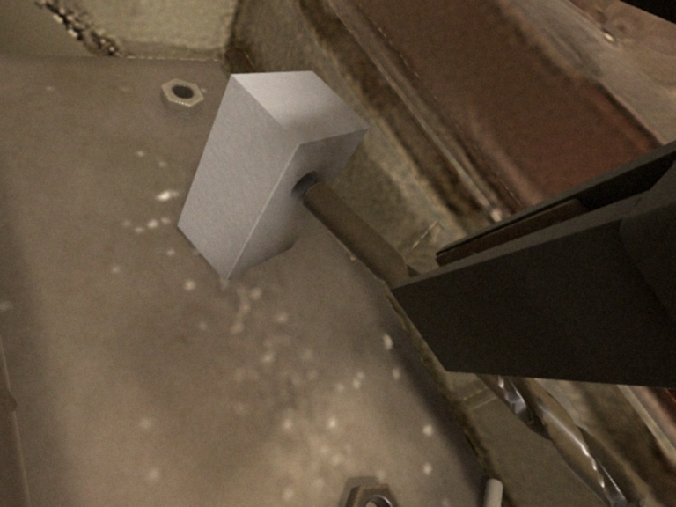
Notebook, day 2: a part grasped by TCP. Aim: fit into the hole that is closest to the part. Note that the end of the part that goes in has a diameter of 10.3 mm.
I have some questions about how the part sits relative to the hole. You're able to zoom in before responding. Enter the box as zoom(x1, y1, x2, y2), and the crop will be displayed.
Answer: zoom(230, 140, 390, 300)
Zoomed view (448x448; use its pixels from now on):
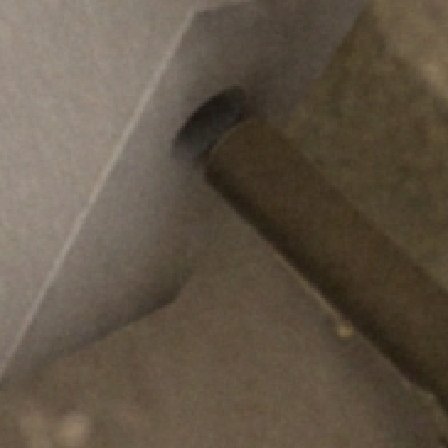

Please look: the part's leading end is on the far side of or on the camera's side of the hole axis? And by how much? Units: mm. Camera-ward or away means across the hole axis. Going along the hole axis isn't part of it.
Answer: far side, 6 mm

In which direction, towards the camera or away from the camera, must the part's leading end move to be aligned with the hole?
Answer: towards

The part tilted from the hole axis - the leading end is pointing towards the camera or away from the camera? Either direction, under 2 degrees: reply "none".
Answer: away
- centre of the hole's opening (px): (208,124)
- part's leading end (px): (234,149)
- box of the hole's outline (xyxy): [170, 86, 245, 160]
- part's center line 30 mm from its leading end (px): (415,325)
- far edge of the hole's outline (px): (220,136)
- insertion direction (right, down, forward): [-0.67, -0.71, 0.19]
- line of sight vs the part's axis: 64 degrees
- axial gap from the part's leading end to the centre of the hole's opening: 2 mm
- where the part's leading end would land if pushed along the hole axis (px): (223,137)
